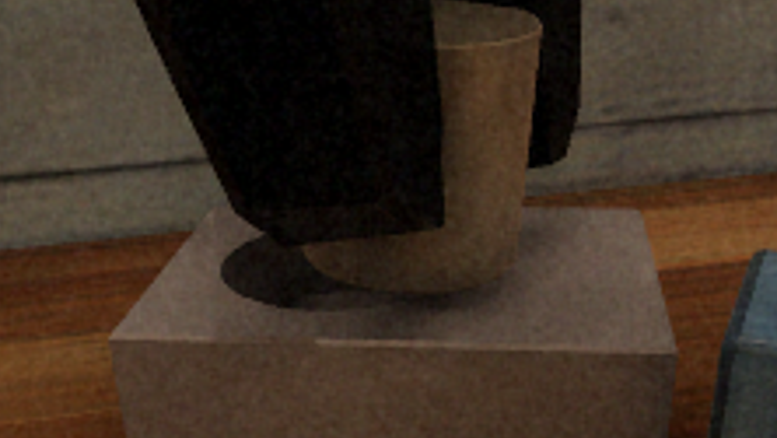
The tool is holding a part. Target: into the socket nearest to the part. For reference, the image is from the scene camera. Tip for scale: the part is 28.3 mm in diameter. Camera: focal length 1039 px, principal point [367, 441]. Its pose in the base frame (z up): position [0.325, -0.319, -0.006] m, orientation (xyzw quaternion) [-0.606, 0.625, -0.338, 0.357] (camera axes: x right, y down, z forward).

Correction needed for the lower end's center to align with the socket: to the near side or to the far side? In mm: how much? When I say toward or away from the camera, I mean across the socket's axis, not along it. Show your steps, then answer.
Lower end at [409, 250], socket at [340, 261]
Gap along the axis ≈ 2.2 mm
Pushed straight in, it lands at [409, 266]
Its miss has a component of 6.9 px to the near side
Scale that way ≈ 2.75 px/mm
Offset = 6.9 / 2.75 = 2.5 mm
Final answer: far side, 2.5 mm
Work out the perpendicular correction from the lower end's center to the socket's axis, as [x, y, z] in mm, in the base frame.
[2.5, 9.3, 0.0]
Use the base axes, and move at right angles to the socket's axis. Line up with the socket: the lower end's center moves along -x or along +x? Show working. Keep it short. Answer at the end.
Move right ≈ -9.3 mm, along [0.00, -1.00, 0.00]
Move to the far side ≈ 2.5 mm, along [1.00, 0.00, 0.00]
x: -9.3 × 0.0 + 2.5 × 1.0 = 2.5 mm
Final answer: +x
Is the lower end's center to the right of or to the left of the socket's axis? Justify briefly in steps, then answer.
Lower end at [409, 250], socket at [340, 261]
Gap along the axis ≈ 2.2 mm
Pushed straight in, it lands at [409, 266]
Its miss has a component of 69.2 px right
Scale that way ≈ 7.4 px/mm
Offset = 69.2 / 7.4 = 9.4 mm
Final answer: right
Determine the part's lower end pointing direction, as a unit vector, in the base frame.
[0.04, 0.06, -1.00]
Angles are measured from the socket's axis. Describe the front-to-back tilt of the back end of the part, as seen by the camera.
Leaning toward the camera
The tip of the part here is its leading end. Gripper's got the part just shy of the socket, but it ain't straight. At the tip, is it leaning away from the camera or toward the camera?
Away
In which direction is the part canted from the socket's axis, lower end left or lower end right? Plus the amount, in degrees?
left, 3 degrees
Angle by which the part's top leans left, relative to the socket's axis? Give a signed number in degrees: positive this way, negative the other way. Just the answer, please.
-3
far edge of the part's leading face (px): [405, 211]
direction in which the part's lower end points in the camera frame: [-0.02, 0.84, 0.55]
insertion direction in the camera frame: [0.04, 0.86, 0.52]
